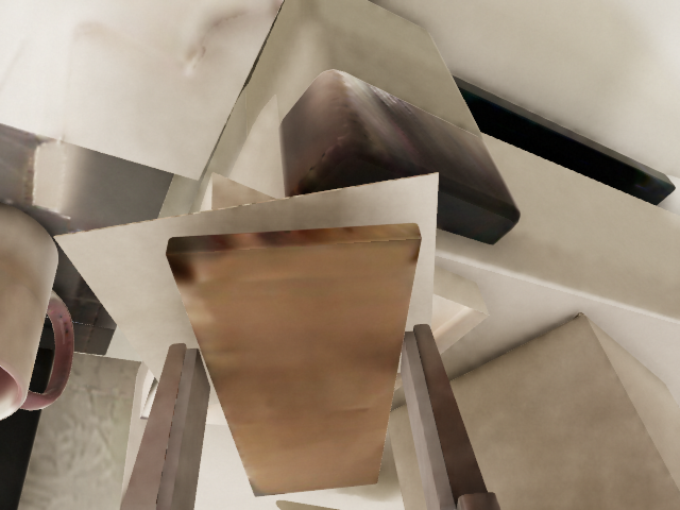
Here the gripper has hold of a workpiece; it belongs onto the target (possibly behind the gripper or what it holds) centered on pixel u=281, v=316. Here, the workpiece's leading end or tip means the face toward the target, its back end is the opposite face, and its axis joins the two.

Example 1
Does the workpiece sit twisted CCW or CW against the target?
It sits twisted 5° CW.

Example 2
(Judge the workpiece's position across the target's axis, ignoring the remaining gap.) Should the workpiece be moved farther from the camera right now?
No

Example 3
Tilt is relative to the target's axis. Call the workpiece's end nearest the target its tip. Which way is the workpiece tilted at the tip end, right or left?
Right

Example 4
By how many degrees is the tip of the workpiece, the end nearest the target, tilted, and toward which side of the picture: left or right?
3° to the right

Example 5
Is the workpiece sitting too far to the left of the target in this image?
No

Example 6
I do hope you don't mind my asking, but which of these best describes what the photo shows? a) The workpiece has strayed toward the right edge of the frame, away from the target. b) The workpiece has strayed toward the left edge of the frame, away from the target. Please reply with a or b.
a

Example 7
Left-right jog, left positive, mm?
6.8 mm
